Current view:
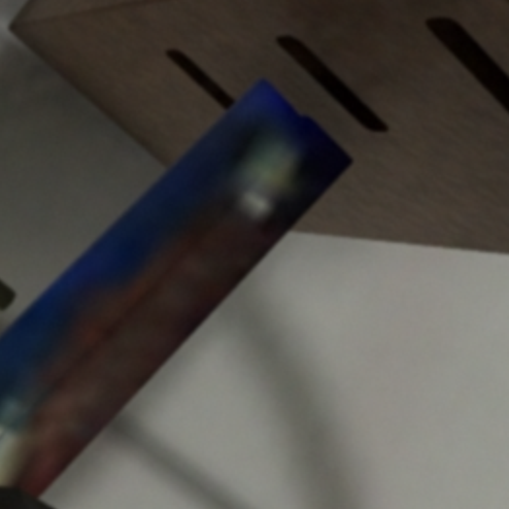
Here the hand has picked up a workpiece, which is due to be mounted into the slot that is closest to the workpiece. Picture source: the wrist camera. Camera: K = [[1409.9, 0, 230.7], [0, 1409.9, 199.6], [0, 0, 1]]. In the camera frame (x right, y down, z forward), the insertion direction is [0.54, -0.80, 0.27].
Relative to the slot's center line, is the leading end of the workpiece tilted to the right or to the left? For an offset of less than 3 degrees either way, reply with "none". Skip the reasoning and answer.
right
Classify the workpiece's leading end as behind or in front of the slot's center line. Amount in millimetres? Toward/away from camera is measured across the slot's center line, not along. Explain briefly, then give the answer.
Leading end at [309, 117], slot at [332, 85]
Gap along the axis ≈ 2.9 mm
Pushed straight in, it lands at [327, 91]
Its miss has a component of 8.5 px away from the viewer
Scale that way ≈ 4.31 px/mm
Offset = 8.5 / 4.31 = 2.0 mm
So: behind, 2.0 mm
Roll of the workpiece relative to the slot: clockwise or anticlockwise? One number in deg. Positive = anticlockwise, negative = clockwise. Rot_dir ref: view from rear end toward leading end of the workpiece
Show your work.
Across its leading end, its midline runs from [267, 71] to [351, 161]
Matched to the slot, that would run from [270, 72] to [348, 160]
So it's rolled about 8° anticlockwise
So: 8
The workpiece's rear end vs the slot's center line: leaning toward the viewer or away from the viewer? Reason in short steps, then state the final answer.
If it were straight, the workpiece would be seen about 70° from end-on
It's seen about 81° from end-on
Its rear end leans 81 - 70 = 11° away from the viewer, so its leading end points toward the viewer
So: away
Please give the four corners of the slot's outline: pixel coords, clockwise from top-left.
[270, 37], [294, 34], [393, 132], [368, 132]
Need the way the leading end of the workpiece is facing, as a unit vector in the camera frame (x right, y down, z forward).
[0.69, -0.72, 0.08]
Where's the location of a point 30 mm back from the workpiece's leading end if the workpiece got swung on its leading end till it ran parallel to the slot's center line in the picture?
[117, 405]
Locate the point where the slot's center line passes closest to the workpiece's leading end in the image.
[315, 111]
